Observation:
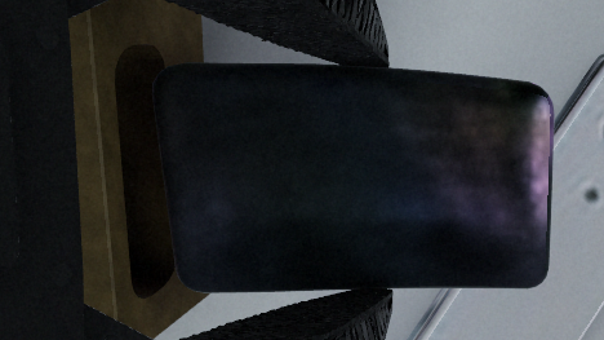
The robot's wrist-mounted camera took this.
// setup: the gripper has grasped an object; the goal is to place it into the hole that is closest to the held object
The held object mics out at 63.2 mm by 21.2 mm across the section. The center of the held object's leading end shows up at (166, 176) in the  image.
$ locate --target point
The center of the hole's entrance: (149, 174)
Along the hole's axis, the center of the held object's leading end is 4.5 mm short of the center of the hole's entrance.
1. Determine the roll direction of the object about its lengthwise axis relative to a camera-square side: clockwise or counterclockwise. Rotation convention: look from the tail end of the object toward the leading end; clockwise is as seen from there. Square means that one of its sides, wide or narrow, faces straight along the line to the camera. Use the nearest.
Counterclockwise
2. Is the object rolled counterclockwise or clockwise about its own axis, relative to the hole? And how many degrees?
Clockwise, 1 degree
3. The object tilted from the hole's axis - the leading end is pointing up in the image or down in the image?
Down
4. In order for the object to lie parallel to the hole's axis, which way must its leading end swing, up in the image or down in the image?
Up
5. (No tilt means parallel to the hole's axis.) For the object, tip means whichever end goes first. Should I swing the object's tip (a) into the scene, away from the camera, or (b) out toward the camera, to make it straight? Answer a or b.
a
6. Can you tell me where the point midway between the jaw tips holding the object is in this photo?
(384, 180)
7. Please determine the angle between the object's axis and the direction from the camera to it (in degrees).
69 degrees
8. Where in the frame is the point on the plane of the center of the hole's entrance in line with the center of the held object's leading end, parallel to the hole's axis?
(148, 175)
